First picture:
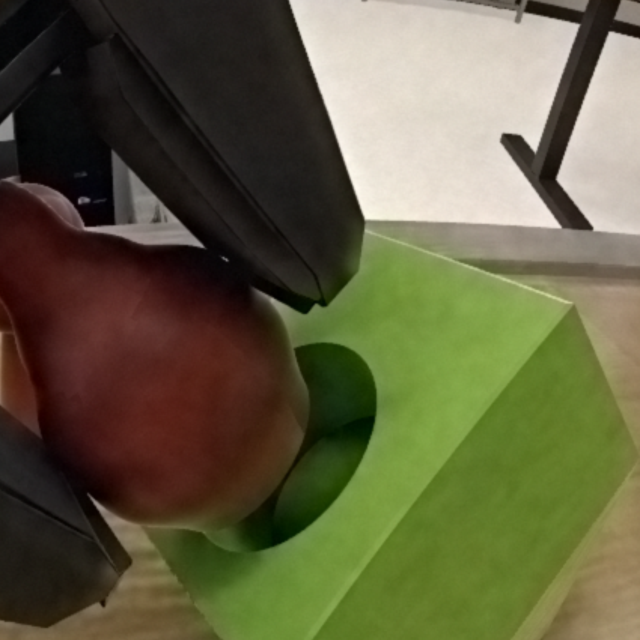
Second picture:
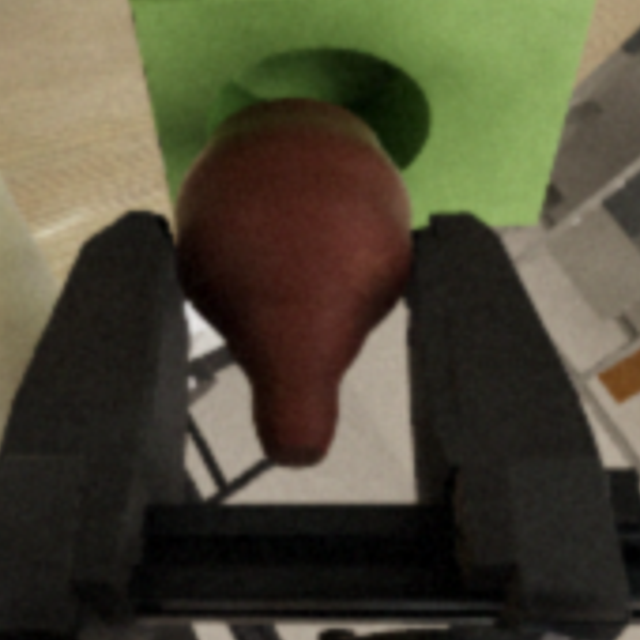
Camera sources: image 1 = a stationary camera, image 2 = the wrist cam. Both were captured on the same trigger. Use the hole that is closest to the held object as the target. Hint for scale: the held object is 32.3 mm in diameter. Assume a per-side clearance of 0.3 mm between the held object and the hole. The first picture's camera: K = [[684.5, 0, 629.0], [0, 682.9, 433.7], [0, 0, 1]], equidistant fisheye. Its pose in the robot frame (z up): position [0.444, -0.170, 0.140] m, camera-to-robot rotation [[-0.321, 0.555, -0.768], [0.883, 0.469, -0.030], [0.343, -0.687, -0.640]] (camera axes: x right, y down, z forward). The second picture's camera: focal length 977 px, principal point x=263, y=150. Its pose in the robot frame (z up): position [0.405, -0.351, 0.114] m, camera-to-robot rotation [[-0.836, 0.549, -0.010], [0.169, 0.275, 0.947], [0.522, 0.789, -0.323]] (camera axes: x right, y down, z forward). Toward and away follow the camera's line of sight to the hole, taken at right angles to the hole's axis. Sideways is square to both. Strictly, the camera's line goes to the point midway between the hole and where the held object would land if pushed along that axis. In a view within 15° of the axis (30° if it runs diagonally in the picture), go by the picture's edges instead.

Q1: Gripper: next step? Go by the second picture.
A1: Move the held object 4.0 mm right. Then slide it straight in.
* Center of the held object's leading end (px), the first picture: x=234, y=443
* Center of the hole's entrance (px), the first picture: x=275, y=440
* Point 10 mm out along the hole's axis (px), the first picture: x=230, y=399
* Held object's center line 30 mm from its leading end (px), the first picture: x=70, y=298
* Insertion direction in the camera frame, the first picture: [0.22, 0.51, 0.83]
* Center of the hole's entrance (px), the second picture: x=318, y=129
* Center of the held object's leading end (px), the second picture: x=292, y=159
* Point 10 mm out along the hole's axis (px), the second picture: x=320, y=182
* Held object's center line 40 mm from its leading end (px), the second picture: x=295, y=417
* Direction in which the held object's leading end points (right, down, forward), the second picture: [0.01, -0.75, 0.66]
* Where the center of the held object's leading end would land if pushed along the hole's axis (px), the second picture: x=291, y=131
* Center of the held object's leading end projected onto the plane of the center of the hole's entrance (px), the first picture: x=258, y=463
